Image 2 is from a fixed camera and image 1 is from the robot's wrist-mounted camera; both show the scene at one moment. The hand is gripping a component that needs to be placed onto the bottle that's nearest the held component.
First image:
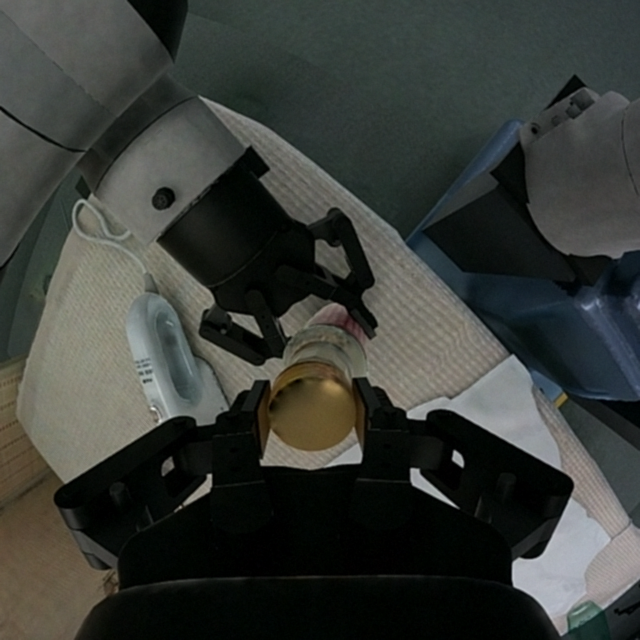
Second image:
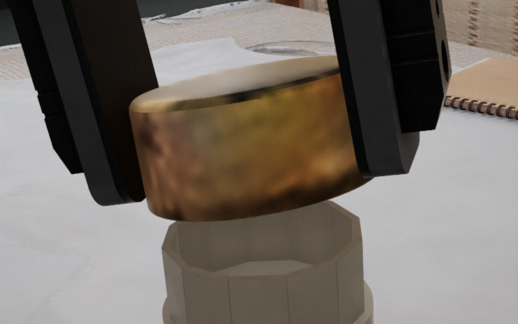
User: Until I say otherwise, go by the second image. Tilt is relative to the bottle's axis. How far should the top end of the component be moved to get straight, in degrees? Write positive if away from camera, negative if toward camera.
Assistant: -8°
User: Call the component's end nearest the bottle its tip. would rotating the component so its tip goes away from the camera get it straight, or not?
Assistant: yes
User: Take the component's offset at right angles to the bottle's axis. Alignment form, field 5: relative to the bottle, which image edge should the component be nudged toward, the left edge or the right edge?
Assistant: Left edge
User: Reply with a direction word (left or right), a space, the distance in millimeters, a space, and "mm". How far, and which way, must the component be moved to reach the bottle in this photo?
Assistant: left 1.1 mm
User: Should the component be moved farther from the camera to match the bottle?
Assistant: No
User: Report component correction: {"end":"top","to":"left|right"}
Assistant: {"end":"top","to":"right"}
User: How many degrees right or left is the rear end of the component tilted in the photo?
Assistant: 6° left.
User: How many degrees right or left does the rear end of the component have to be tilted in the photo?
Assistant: 6° right.
